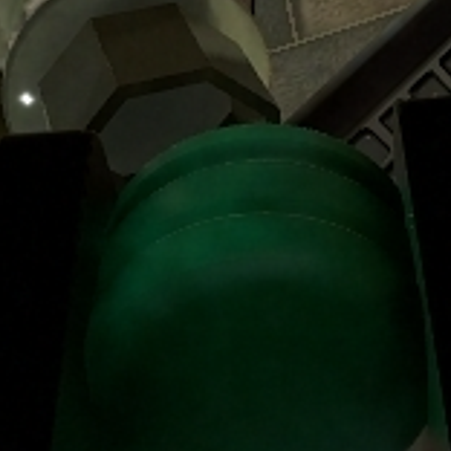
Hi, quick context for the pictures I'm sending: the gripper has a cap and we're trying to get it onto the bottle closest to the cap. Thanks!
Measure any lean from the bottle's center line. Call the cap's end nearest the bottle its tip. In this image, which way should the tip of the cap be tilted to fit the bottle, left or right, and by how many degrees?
Left, 15.0 degrees
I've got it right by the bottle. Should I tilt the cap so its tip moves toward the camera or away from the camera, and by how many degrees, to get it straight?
Tip toward the camera, 5.7°
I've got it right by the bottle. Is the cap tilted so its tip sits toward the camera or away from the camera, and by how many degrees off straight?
Tip away from the camera, 5.7°
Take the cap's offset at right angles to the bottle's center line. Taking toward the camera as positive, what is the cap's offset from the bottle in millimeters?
-3 mm
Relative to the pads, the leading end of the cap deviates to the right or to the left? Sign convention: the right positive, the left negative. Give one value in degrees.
-0.6
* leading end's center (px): (262, 253)
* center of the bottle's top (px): (179, 171)
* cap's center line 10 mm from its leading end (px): (264, 334)
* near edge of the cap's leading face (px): (208, 126)
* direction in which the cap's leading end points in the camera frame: [-0.10, -0.50, 0.86]
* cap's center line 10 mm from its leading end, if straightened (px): (300, 330)
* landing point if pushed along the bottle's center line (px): (226, 182)
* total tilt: 16.0 deg
